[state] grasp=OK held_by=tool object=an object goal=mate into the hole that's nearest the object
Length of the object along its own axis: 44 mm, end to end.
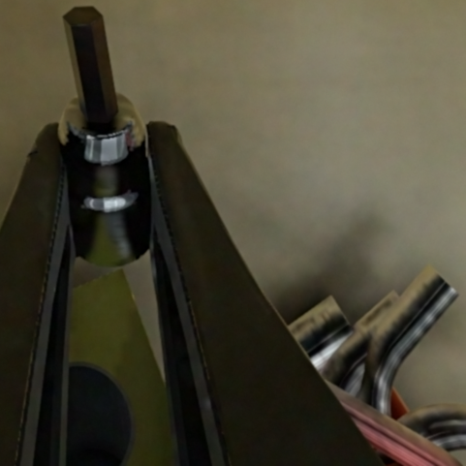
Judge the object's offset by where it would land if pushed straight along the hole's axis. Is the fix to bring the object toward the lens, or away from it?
Toward the lens, 10 mm.
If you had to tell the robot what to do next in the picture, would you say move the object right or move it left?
I'd say move it left.
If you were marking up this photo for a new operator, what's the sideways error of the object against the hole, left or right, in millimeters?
Right, 10 mm
